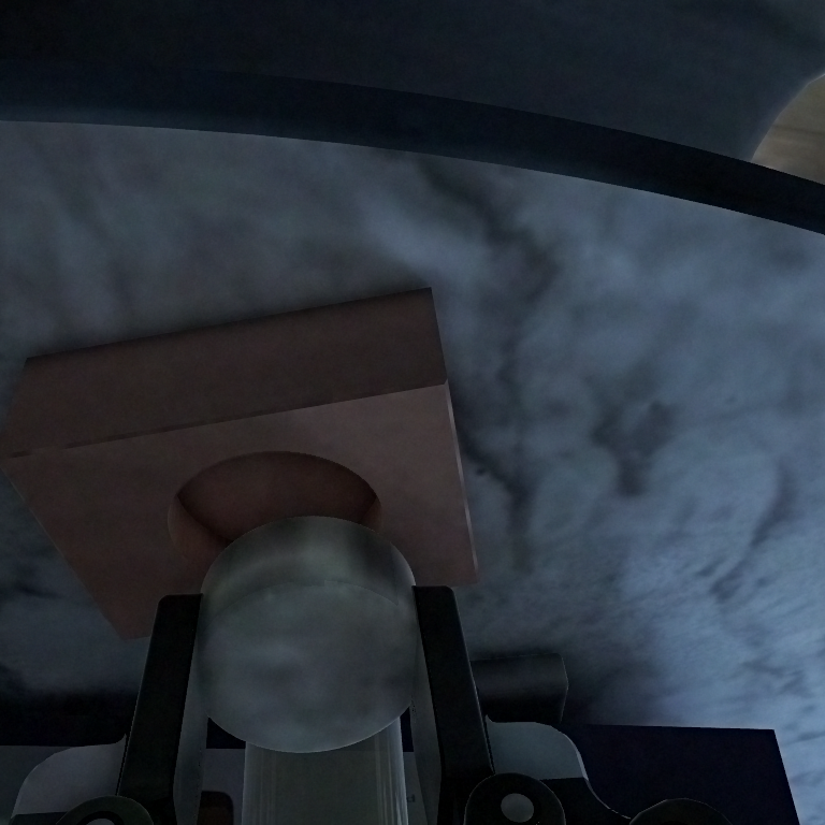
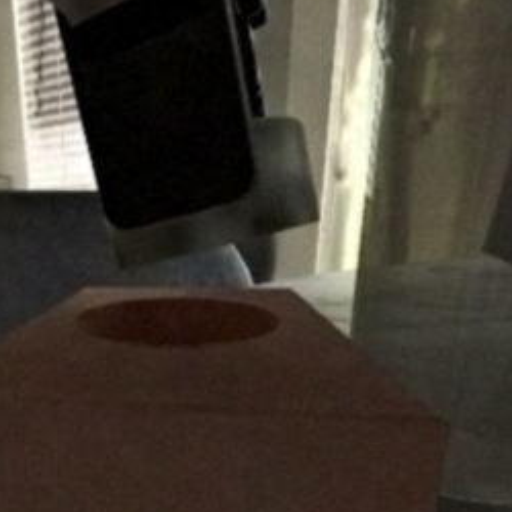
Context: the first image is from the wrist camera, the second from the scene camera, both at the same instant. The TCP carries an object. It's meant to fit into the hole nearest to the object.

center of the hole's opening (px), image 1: [277, 525]
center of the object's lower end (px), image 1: [309, 603]
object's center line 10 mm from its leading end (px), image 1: [310, 645]
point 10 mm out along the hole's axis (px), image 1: [276, 571]
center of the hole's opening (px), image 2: [174, 316]
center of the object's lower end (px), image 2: [213, 247]
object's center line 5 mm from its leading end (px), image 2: [207, 220]
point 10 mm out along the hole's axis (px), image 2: [174, 262]
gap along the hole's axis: 12.3 mm
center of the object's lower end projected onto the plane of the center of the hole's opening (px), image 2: [211, 312]
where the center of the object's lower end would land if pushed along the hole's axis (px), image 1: [309, 545]
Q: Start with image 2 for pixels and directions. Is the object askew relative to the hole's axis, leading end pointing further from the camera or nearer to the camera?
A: nearer
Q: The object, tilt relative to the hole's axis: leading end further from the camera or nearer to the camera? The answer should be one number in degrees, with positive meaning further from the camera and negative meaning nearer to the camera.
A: -4
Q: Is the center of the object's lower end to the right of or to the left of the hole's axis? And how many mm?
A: 7.0 mm right
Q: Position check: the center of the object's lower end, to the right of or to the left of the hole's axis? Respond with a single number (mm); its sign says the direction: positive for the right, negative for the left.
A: 7.0
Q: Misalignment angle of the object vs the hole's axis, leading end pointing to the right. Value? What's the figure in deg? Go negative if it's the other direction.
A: 13
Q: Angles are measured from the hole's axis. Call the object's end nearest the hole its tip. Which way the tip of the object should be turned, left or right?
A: It should be turned to the left.
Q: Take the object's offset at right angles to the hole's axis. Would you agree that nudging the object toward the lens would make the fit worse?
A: No
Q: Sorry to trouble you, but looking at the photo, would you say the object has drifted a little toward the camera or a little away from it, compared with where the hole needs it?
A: away
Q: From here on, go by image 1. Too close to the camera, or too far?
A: Too far.
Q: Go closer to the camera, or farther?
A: Closer.
